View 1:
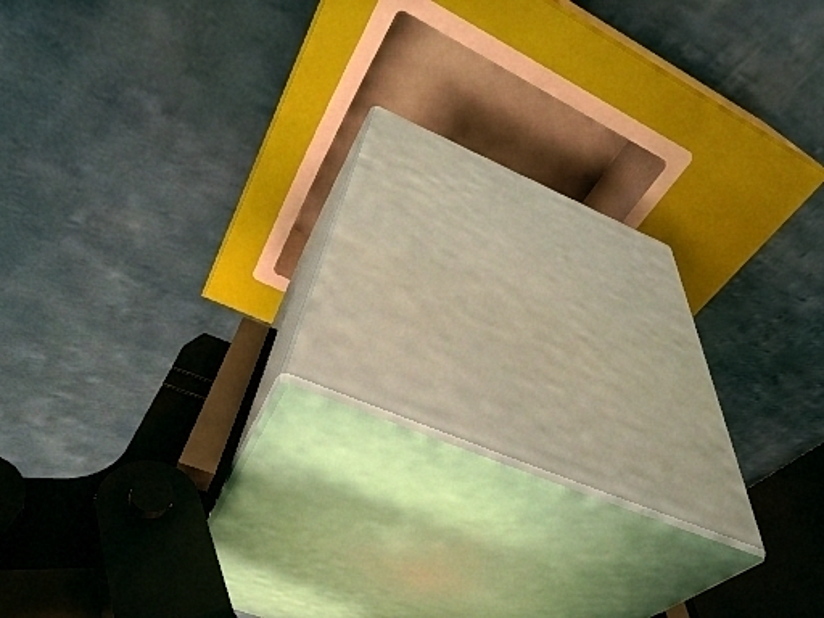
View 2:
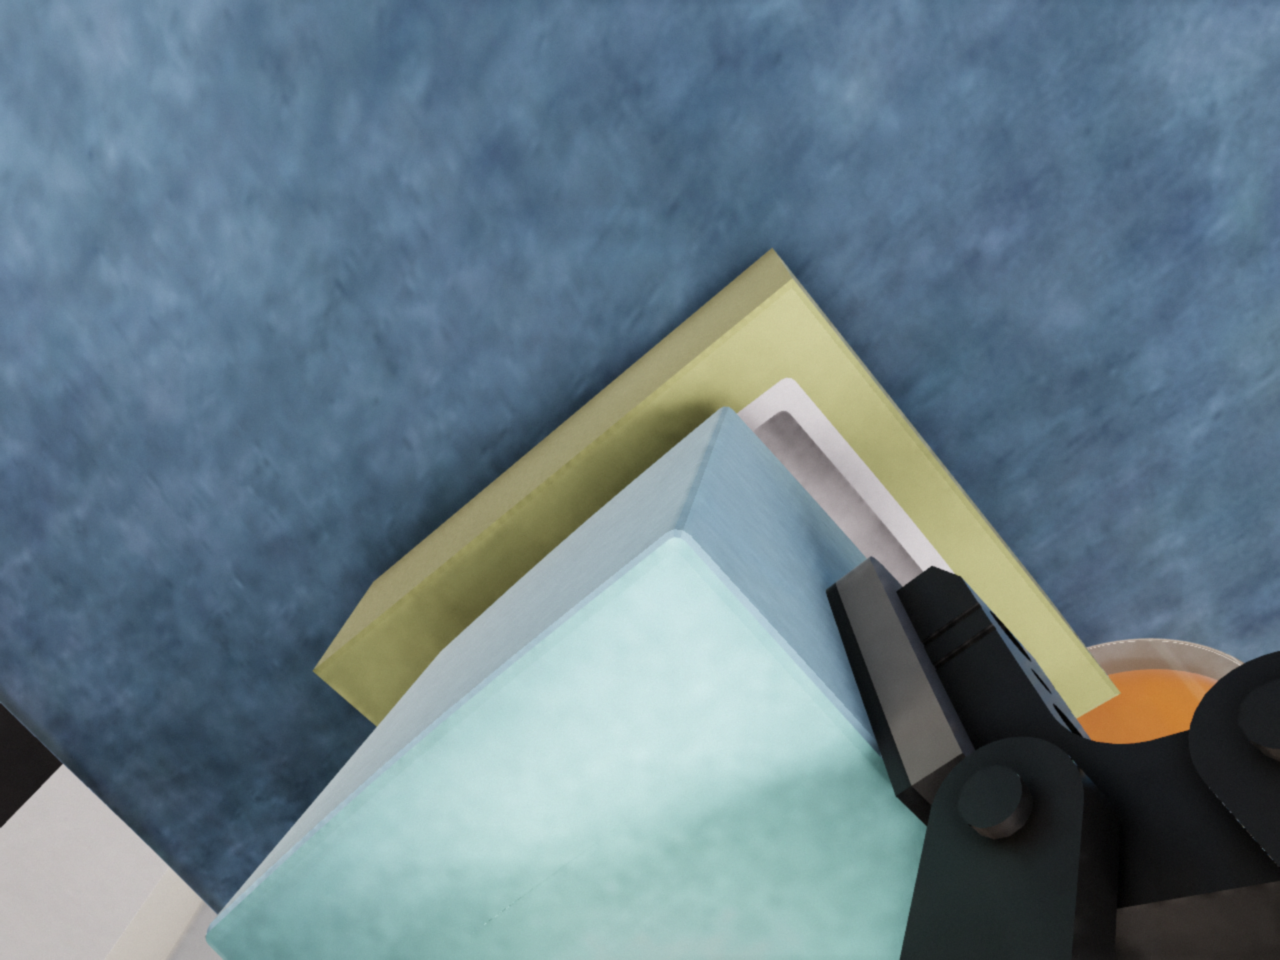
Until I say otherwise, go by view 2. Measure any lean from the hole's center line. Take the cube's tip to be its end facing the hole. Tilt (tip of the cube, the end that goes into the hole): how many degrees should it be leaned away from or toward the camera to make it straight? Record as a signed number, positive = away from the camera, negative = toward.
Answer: -8°
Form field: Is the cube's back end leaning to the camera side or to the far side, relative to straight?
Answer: The back end leans 8° to the camera side.
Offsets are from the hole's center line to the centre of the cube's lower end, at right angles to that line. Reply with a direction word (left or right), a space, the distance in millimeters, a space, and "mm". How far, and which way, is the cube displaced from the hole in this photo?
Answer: left 8 mm
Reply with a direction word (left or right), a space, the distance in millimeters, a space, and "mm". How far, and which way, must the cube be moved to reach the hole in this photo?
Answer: right 8 mm
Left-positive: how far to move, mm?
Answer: -8 mm
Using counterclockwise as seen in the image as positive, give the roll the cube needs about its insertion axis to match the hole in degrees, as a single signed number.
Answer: -2
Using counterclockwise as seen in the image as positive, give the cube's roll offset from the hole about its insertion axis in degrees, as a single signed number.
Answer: 2
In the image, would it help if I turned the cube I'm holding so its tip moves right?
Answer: No
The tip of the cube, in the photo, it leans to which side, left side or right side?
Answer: right
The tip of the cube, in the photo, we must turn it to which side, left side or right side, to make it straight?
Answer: left
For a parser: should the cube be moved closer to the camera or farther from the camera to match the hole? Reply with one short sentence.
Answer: It should be moved farther from the camera.
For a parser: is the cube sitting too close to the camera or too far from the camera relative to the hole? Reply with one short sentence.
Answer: It is too close to the camera.
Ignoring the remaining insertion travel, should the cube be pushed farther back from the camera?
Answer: Yes.
